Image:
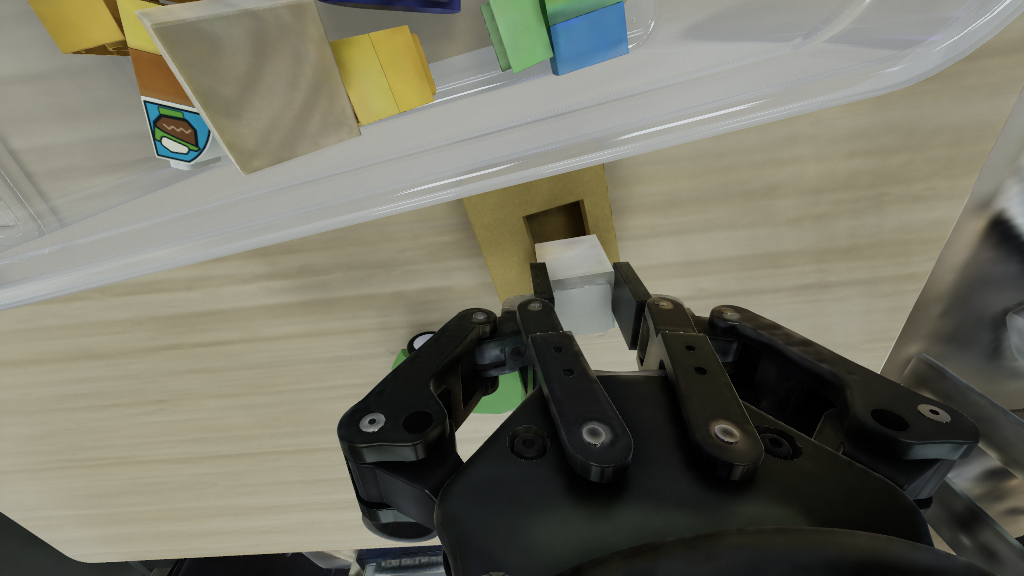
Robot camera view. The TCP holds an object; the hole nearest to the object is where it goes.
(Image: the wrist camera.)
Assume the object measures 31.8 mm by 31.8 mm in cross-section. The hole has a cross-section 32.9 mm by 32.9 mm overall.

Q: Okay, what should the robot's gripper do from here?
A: Swing the object's rear end 2.1° to the near side, pivoting on its leading end. Roll it 7.2° counterclockwise, as seen from its rear end. Shift the object 0.014 m to the near side. Then slide it straight in.

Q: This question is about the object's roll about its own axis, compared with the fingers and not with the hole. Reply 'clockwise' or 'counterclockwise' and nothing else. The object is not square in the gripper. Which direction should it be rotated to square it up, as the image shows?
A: clockwise
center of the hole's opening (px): [559, 236]
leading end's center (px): [567, 265]
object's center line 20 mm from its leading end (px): [573, 284]
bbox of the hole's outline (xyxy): [521, 198, 594, 269]
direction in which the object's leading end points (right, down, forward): [-0.02, -0.53, 0.84]
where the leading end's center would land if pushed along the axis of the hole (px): [565, 258]
